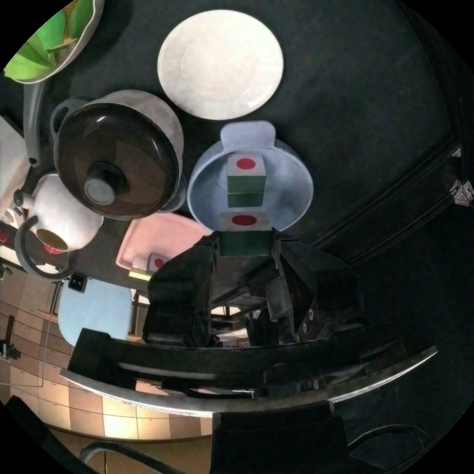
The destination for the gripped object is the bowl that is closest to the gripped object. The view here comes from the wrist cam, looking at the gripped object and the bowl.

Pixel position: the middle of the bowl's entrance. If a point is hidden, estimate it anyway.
(252, 202)

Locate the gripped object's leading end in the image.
(242, 222)

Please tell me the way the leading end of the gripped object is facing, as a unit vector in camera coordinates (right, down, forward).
[-0.03, -0.47, 0.88]

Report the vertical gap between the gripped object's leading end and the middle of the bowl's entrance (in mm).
23.4 mm

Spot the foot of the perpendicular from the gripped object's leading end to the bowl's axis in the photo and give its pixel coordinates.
(255, 222)

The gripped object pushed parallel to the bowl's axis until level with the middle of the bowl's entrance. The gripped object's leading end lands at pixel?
(240, 203)

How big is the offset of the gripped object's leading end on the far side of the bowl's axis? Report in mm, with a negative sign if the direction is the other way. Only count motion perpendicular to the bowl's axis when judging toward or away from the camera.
-1.5

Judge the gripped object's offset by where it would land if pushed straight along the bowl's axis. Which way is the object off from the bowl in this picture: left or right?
left

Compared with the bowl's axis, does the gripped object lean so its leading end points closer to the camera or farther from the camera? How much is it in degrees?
Farther, 27°

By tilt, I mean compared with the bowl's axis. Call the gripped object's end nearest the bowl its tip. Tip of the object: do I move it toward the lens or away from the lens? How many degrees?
Toward the lens, 27°

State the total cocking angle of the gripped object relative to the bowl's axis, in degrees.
27°
